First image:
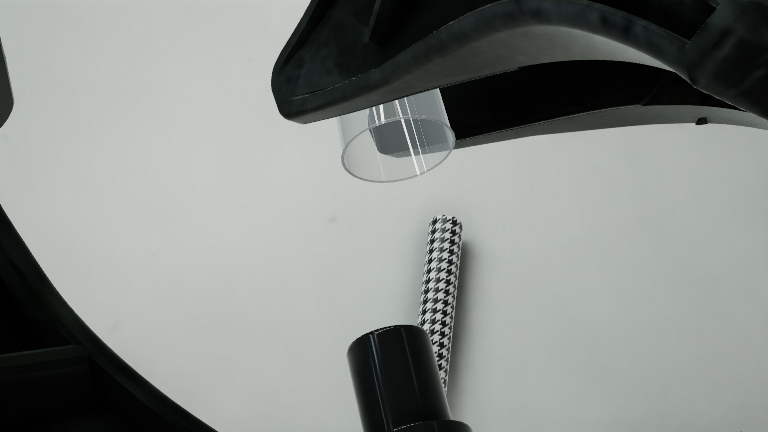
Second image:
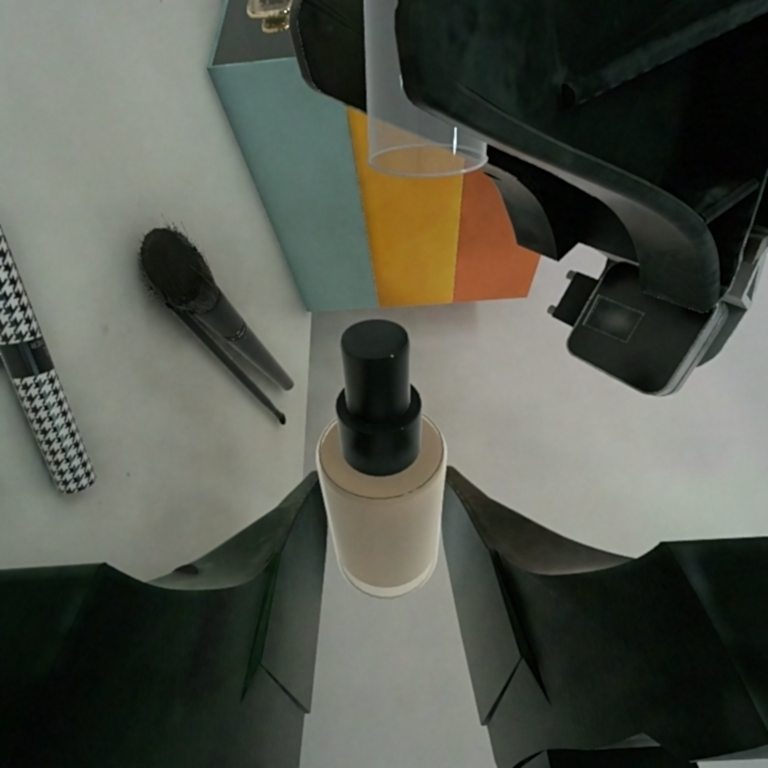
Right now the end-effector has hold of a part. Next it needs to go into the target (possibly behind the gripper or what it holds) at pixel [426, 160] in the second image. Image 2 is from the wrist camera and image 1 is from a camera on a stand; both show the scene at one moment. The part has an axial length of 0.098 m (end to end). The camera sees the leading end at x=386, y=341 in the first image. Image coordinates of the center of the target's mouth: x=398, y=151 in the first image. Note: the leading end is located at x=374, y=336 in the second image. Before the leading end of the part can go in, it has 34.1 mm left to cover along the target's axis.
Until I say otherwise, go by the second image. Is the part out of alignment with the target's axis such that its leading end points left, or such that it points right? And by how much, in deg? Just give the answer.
0°
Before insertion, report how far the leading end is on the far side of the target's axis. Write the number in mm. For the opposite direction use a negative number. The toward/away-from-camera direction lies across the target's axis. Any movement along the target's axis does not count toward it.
-8.6
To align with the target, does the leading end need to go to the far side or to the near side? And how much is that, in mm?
8.6 mm to the far side
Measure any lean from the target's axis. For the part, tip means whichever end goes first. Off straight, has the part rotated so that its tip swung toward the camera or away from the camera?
Toward the camera
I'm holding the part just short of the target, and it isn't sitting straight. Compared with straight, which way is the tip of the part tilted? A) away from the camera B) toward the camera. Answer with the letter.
B
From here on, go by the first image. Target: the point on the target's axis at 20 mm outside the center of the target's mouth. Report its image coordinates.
x=419, y=240
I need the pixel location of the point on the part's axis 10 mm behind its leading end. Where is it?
x=398, y=390
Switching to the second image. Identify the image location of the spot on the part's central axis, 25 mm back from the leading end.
x=379, y=413
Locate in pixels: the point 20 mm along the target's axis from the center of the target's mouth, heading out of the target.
x=424, y=259
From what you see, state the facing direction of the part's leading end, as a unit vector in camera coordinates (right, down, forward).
[-0.03, -0.74, -0.67]
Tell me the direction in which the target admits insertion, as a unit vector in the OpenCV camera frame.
[-0.04, -0.76, -0.64]
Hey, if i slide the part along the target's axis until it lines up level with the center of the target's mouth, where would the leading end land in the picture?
x=364, y=175
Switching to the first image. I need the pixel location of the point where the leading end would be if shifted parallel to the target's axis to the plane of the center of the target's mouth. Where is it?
x=354, y=188
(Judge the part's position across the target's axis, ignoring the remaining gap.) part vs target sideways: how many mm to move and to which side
10.2 mm, right
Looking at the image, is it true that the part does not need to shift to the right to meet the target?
No
